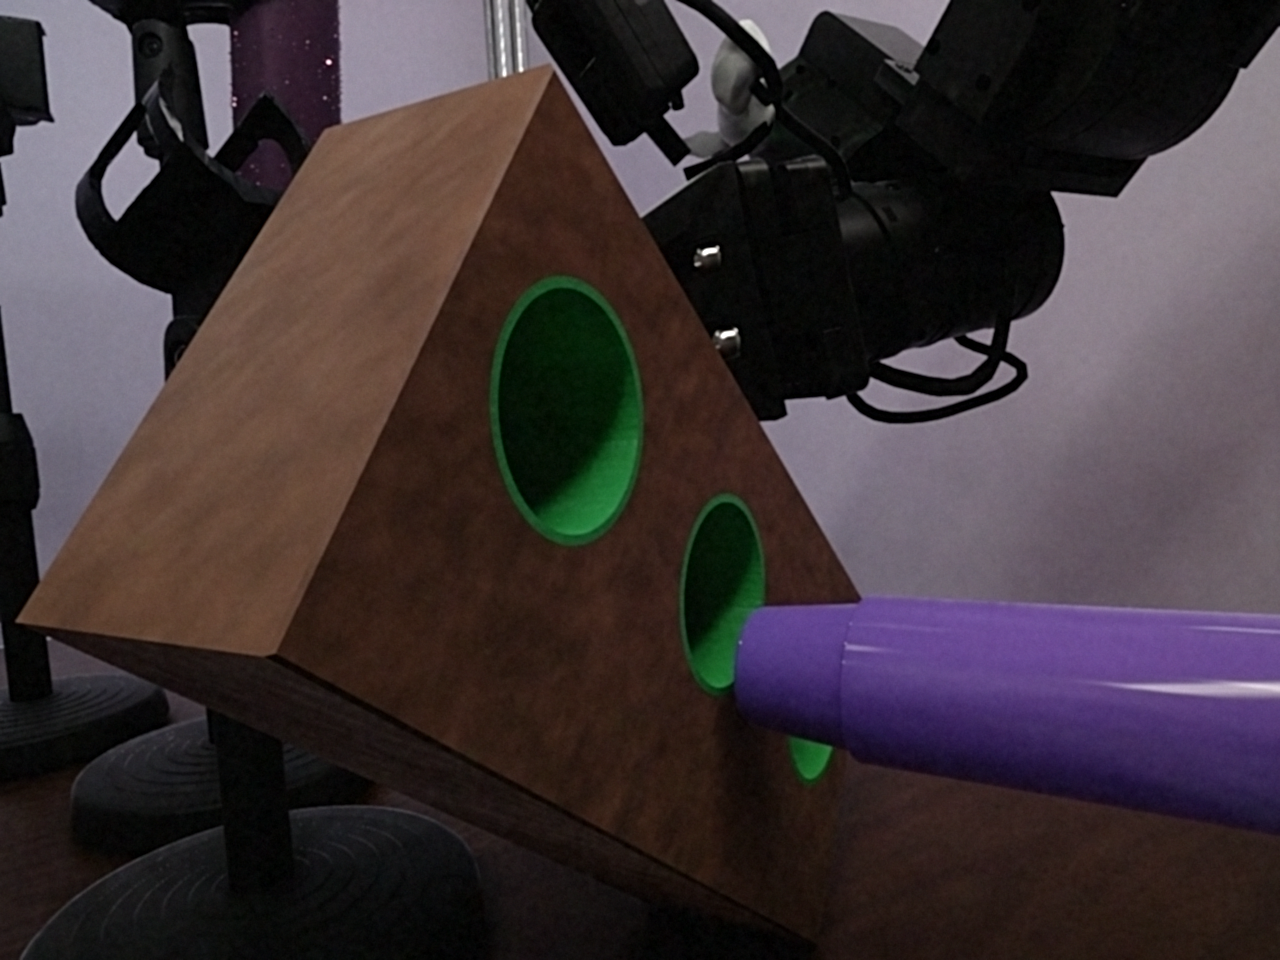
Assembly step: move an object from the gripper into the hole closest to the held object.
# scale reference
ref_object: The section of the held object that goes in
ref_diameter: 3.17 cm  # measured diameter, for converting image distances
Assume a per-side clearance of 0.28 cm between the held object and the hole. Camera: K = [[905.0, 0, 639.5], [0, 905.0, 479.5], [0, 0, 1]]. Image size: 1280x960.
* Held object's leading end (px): [756, 666]
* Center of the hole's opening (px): [726, 593]
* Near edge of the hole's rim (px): [684, 586]
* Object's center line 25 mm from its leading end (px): [878, 679]
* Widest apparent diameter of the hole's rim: 185 px
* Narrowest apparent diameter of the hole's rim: 77 px
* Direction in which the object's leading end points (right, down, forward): [-0.85, 0.01, 0.52]
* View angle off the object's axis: 66°
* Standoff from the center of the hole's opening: 5.1 mm
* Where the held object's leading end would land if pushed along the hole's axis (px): [733, 663]
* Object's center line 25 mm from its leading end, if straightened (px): [878, 678]
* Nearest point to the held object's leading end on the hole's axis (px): [749, 595]
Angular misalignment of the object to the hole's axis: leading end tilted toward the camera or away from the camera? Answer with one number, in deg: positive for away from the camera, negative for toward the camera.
1
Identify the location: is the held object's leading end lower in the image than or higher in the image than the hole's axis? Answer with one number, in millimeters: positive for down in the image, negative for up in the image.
14.0
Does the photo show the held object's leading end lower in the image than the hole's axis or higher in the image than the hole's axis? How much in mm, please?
14.0 mm lower
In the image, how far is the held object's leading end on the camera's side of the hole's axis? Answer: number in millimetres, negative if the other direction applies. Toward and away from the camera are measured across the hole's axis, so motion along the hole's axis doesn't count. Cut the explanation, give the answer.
-5.8
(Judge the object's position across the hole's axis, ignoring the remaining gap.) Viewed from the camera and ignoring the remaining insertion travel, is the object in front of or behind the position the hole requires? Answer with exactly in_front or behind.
behind
